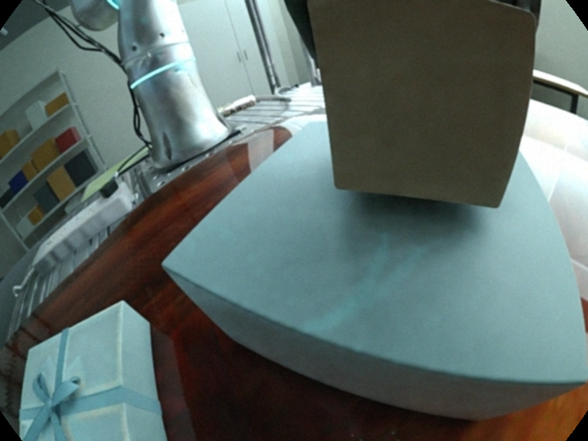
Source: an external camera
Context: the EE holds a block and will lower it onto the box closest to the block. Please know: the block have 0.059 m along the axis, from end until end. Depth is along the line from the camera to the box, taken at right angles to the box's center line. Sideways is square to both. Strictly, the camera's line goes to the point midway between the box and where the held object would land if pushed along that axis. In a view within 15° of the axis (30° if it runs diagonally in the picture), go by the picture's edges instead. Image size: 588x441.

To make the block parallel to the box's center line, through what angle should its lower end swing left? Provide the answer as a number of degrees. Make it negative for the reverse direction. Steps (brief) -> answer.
Lower end at [416, 157]
50 mm back along its center line: [418, 28]
If it were straight, that would be at [409, 28]
The difference has a component of 9.2 px right
At about 2.95 px/mm, that's 9.2 / 2.95 = 3.1 mm
Its back end leans asin(3.1 / 50) = 4° that way, so its lower end points left
Answer: -4
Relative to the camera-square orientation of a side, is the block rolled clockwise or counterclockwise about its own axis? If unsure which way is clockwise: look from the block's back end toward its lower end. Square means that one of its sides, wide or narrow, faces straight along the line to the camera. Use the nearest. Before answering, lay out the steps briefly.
Across its lower end, its midline runs from [349, 152] to [480, 166]
Square to the camera, that would run from [350, 149] to [482, 169]
So it's rolled about 6° counterclockwise
Answer: counterclockwise
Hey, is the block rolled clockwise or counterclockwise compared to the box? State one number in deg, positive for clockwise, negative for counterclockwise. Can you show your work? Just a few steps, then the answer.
Across its lower end, its midline runs from [349, 152] to [480, 166]
Matched to the box, that would run from [350, 149] to [482, 170]
So it's rolled about 6° counterclockwise
Answer: -6
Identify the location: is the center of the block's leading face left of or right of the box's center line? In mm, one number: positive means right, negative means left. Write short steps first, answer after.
Lower end at [416, 157], box at [393, 175]
Gap along the axis ≈ 8.2 mm
Pushed straight on, it lands at [415, 175]
Its miss has a component of 22.7 px right
Scale that way ≈ 2.32 px/mm
Offset = 22.7 / 2.32 = 9.8 mm
Answer: 9.8
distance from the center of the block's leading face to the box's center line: 9.9 mm
